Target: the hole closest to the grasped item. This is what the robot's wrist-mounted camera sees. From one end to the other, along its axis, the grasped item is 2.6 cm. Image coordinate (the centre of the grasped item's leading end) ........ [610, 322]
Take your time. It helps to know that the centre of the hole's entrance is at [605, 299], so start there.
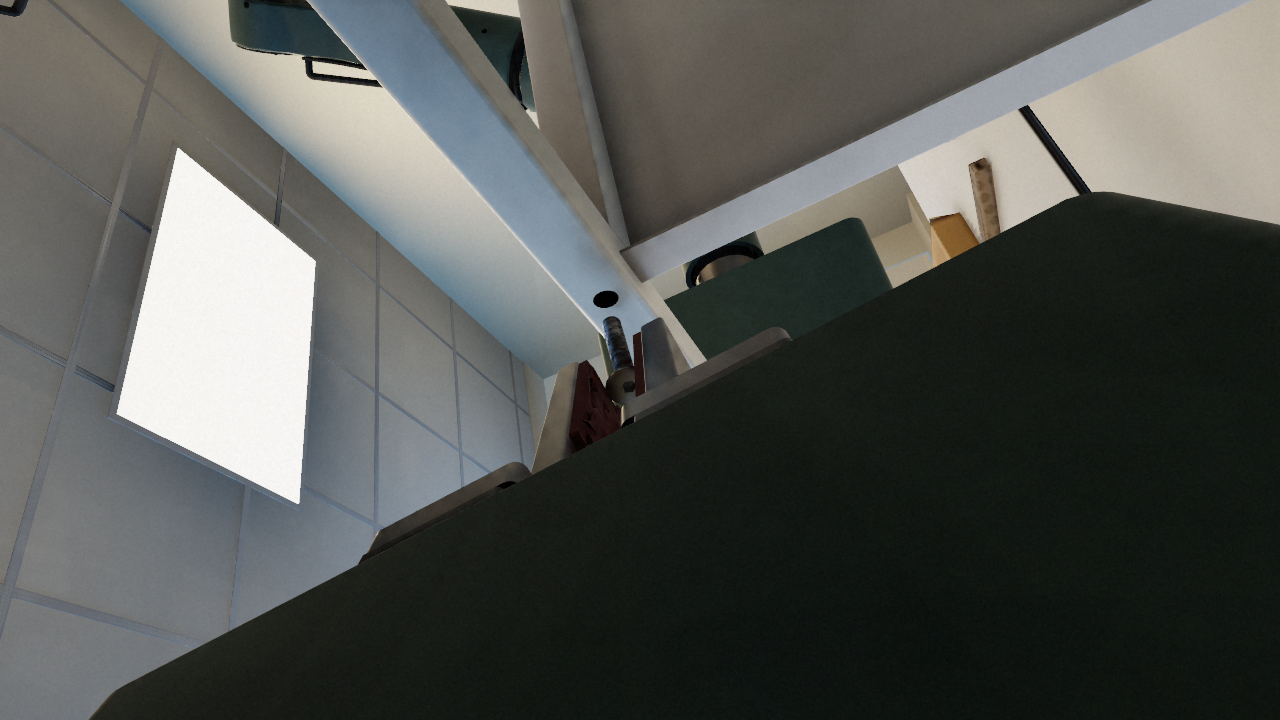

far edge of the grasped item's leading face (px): [612, 330]
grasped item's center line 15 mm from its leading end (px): [620, 358]
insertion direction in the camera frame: [-0.18, -0.78, 0.60]
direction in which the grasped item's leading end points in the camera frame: [-0.18, -0.59, 0.79]
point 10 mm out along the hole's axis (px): [612, 330]
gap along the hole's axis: 4.5 mm
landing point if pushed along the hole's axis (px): [608, 309]
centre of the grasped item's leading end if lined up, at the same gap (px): [608, 313]
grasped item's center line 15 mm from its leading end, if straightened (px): [620, 370]

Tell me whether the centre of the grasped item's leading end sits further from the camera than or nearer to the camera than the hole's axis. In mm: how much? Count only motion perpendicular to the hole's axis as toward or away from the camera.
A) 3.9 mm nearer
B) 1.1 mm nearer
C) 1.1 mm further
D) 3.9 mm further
D

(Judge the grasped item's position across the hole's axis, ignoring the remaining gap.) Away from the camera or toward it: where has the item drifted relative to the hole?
Away from it

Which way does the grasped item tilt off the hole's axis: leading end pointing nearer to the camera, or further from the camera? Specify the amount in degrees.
15° further

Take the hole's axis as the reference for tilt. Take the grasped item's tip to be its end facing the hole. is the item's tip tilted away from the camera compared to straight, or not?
yes

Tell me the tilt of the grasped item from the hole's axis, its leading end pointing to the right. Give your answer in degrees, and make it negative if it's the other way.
-2
